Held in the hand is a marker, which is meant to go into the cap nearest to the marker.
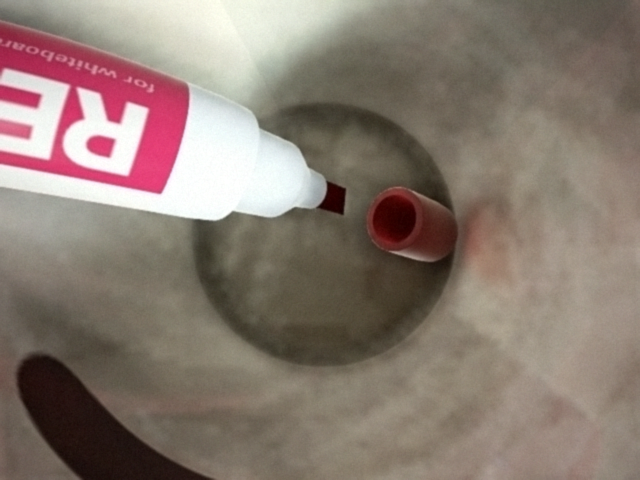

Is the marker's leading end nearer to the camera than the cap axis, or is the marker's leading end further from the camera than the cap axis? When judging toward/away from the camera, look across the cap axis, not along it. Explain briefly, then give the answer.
Leading end at (340, 203), cap at (393, 218)
Gap along the axis ≈ 25.5 mm
Pushed straight in, it lands at (402, 224)
Its miss has a component of 10.1 px nearer to the camera
Scale that way ≈ 3.53 px/mm
Offset = 10.1 / 3.53 = 2.9 mm
Final answer: Nearer
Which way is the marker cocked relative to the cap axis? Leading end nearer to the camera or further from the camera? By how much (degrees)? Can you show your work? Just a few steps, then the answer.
Leading end at (340, 203)
30 mm back along its center line: (187, 157)
If it were straight, that would be at (190, 156)
The difference has a component of 3.5 px further from the camera
At about 3.14 px/mm, that's 3.5 / 3.14 = 1.1 mm
Its rear end leans asin(1.1 / 30) = 2° that way, so its leading end points nearer to the camera
Final answer: Nearer, 2°
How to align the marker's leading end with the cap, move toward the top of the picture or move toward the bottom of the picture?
Up
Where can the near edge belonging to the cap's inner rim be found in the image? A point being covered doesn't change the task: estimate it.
(414, 226)
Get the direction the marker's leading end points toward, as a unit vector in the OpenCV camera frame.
[0.67, 0.12, 0.73]
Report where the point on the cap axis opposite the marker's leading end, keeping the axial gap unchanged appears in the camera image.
(330, 196)
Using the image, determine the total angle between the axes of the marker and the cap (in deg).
2°
